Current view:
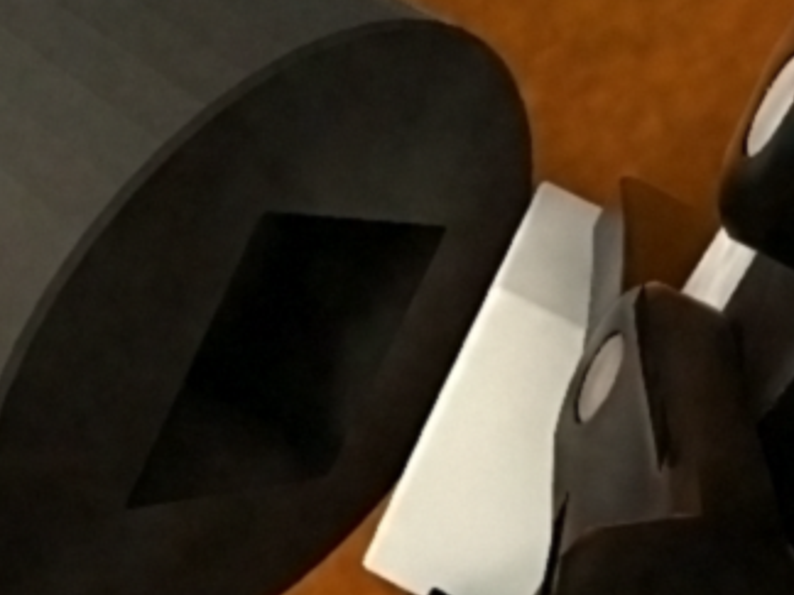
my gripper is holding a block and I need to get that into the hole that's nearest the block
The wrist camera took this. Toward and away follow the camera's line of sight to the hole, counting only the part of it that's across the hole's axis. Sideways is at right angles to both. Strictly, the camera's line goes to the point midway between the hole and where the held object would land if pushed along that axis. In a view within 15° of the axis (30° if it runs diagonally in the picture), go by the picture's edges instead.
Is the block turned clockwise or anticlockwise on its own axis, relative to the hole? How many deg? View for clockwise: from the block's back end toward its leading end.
anticlockwise, 10°
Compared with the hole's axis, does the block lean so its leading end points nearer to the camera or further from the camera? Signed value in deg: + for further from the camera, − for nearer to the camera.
-26
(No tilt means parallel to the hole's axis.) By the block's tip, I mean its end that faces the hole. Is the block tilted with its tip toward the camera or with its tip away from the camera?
It's tilted 26° with its tip toward the camera.
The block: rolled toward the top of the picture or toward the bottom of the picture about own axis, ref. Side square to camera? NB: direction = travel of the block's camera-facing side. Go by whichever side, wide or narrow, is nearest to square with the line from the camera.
down
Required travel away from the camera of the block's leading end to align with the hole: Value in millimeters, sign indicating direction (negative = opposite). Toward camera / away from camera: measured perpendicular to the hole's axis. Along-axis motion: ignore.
-1.0
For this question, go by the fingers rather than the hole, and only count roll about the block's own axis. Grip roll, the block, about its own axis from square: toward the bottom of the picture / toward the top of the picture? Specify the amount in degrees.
down, 3°
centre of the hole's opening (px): (298, 357)
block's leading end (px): (458, 358)
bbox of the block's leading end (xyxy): [359, 177, 543, 569]
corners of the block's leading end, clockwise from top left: (543, 177), (494, 286), (359, 569), (430, 414)
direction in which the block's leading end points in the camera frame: [-0.90, -0.43, 0.10]
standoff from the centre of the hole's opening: 11.0 mm
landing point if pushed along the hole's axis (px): (358, 286)
